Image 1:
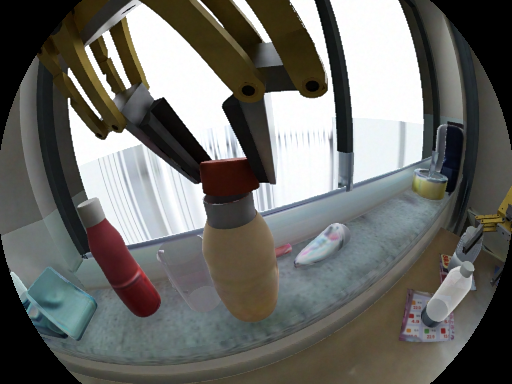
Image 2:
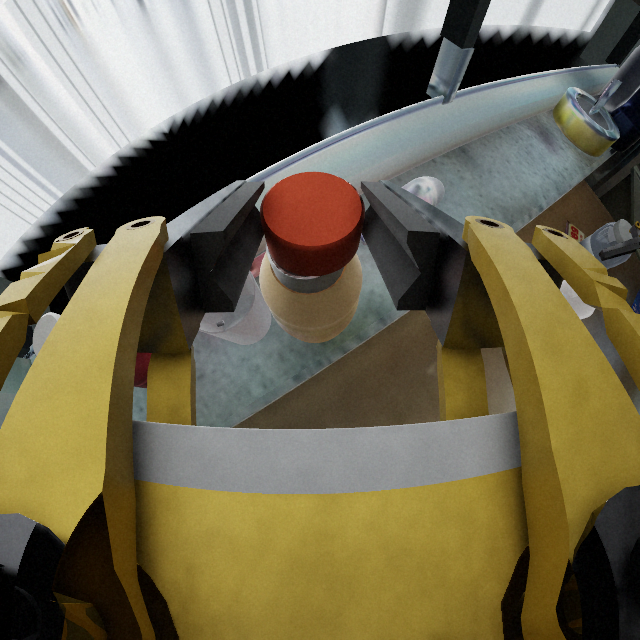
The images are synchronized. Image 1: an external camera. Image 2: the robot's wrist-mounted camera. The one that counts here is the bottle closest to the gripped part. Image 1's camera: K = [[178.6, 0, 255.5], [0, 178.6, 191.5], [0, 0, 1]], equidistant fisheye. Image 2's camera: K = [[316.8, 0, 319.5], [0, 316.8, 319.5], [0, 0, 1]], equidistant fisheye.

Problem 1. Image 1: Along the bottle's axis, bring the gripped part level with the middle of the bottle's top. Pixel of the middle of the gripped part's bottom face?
(231, 192)
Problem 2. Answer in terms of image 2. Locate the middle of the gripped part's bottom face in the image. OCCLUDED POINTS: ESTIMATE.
(313, 235)
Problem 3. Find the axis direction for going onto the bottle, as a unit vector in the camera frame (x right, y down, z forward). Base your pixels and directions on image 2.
[0.01, 0.20, 0.98]
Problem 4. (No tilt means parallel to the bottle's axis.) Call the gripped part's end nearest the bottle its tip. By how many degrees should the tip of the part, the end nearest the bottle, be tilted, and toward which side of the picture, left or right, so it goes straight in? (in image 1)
4° to the right
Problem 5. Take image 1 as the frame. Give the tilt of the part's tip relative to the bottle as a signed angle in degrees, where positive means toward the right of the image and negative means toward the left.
-4°
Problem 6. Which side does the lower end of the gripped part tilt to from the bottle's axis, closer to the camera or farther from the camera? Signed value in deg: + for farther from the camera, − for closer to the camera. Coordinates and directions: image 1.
-7
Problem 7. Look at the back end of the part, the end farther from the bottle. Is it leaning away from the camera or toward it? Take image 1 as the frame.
Away
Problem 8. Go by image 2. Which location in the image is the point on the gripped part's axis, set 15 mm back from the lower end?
(312, 213)
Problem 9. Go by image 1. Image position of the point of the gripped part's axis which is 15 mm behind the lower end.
(228, 166)
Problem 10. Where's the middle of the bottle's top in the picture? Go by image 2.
(306, 242)
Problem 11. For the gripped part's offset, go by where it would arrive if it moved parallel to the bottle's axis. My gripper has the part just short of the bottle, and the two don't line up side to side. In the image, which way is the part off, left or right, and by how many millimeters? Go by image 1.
Right, 3.5 mm
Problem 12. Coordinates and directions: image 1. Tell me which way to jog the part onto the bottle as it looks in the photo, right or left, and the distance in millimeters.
Left, 3.5 millimeters
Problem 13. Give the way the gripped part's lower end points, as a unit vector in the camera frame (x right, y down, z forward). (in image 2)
[0.00, 0.33, 0.94]
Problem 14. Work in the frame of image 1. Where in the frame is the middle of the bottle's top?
(227, 193)
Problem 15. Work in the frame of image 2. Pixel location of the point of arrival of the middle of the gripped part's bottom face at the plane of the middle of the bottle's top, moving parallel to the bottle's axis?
(313, 238)
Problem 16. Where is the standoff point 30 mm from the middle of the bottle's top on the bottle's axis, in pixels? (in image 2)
(302, 205)
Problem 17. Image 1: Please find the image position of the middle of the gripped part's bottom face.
(231, 188)
